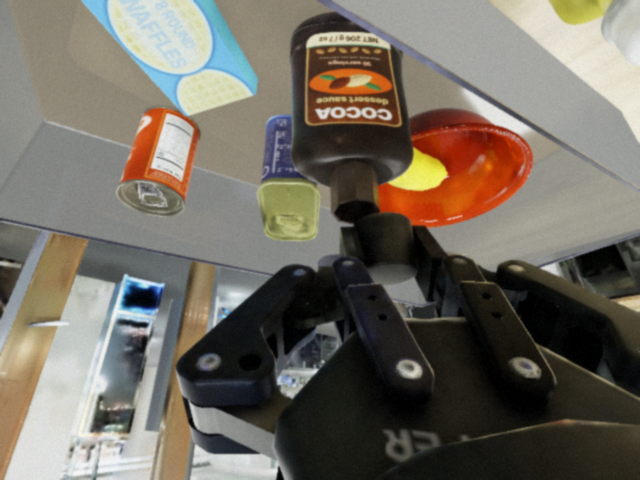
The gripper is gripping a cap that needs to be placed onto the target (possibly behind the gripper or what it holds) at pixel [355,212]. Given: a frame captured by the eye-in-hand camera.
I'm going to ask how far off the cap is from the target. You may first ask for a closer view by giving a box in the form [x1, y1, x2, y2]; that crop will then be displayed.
[300, 160, 450, 310]
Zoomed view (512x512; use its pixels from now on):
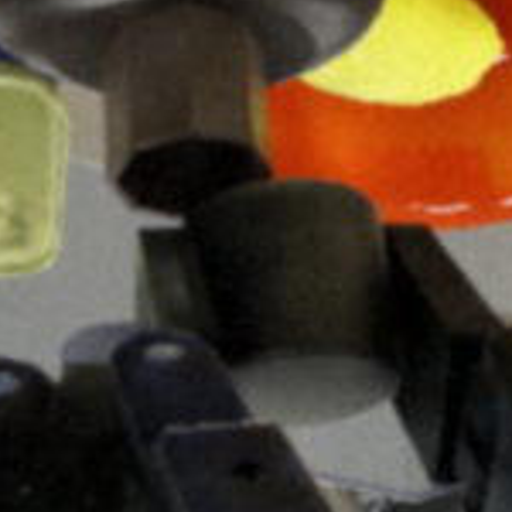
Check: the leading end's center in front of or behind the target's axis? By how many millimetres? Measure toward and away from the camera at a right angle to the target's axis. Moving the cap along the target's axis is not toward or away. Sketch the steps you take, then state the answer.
Leading end at (276, 230), target at (189, 179)
Gap along the axis ≈ 7.8 mm
Pushed straight on, it lands at (272, 186)
Its miss has a component of 14.1 px away from the viewer
Scale that way ≈ 3.45 px/mm
Offset = 14.1 / 3.45 = 4.1 mm
=> Behind, 4.1 mm
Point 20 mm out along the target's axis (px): (196, 298)
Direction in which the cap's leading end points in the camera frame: [-0.01, -0.89, 0.46]
